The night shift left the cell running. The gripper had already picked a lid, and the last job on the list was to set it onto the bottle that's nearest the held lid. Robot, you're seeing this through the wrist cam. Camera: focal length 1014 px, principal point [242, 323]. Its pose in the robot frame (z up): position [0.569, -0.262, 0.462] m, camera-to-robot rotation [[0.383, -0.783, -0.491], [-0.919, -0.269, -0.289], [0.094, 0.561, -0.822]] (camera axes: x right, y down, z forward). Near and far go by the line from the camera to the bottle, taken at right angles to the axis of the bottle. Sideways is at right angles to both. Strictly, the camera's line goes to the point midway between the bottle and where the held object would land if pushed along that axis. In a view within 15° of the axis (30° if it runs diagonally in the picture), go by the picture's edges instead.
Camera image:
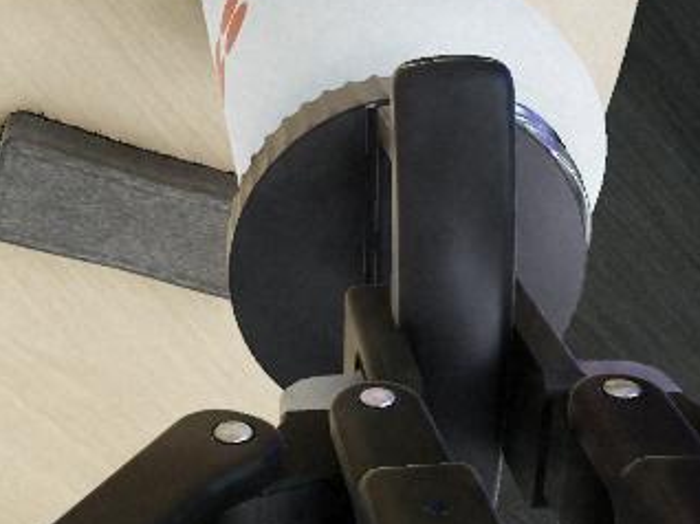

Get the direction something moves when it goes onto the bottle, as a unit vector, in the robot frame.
[0.00, 0.00, -1.00]

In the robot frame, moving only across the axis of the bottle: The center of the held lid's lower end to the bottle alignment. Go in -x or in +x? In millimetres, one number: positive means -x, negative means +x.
+0.5

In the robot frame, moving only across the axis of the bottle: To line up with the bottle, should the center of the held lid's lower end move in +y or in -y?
-y

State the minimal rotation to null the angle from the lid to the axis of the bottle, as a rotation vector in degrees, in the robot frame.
[8, -7, 0]

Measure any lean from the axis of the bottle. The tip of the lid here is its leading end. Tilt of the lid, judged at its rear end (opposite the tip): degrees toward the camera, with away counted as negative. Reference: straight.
10°

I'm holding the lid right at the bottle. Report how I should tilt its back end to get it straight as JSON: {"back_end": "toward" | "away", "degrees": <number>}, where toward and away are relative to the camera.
{"back_end": "away", "degrees": 10}

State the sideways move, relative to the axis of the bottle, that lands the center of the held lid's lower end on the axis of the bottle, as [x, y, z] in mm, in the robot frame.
[-0.5, -20.3, 0.0]

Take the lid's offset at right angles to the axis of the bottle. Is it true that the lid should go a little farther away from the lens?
Yes

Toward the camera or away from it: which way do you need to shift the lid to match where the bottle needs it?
Away

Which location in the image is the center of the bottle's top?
[464, 251]

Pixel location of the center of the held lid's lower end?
[391, 237]

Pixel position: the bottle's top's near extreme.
[415, 145]

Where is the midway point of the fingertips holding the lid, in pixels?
[428, 334]

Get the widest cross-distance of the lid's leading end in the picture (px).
332

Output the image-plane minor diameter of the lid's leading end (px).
303

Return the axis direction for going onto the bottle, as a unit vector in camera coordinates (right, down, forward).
[-0.09, -0.56, 0.82]

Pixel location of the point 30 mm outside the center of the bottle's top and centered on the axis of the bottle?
[506, 328]

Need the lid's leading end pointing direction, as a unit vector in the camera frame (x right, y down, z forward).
[-0.01, -0.42, 0.91]

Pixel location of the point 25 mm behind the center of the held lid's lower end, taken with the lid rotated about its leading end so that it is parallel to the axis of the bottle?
[419, 302]

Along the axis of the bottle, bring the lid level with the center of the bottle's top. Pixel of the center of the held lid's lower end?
[384, 221]

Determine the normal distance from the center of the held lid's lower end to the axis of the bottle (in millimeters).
20.3
